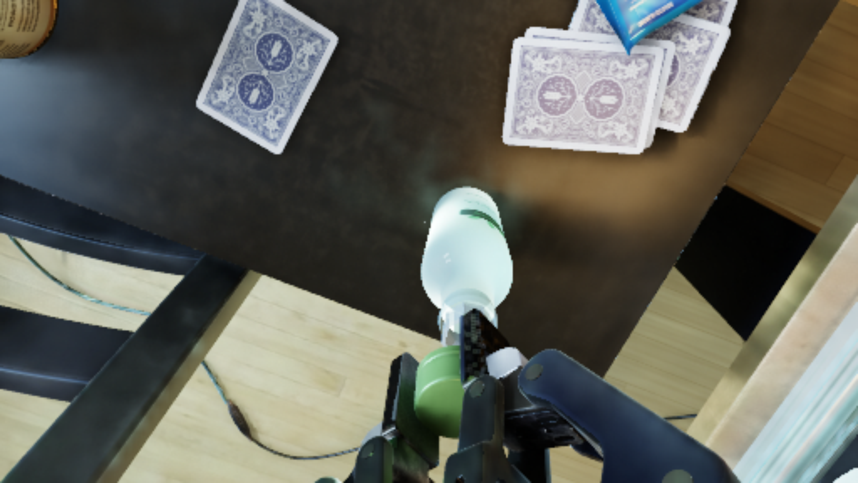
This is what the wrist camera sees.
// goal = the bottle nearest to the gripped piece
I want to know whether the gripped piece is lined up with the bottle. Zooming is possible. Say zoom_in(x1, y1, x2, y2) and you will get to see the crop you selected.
zoom_in(340, 240, 550, 450)
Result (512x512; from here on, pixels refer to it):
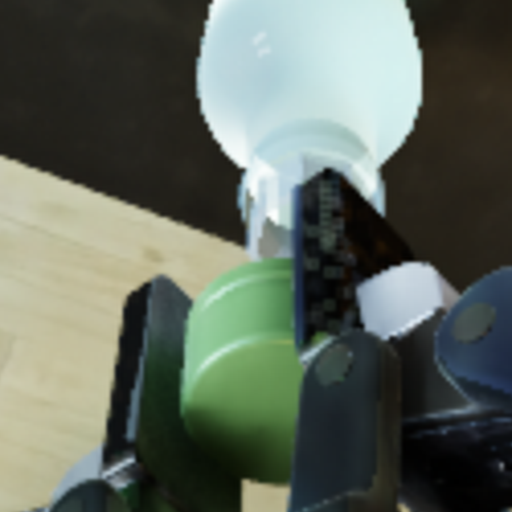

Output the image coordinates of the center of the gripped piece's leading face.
[282, 334]

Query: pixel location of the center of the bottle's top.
[313, 244]

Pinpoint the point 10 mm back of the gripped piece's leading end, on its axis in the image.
[283, 383]

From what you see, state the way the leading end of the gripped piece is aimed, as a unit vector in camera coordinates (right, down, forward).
[0.04, -0.45, 0.89]

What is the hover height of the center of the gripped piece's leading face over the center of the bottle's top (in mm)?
33.3

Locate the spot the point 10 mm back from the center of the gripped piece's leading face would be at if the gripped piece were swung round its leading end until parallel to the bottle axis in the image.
[282, 377]

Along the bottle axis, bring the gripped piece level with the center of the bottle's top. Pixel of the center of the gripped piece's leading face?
[285, 216]

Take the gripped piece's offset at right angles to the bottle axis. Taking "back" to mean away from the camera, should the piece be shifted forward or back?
back

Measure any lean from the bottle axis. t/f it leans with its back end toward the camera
false

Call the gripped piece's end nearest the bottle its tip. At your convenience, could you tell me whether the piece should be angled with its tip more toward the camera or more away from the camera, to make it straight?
Away

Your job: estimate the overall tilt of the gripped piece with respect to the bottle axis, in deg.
5.9
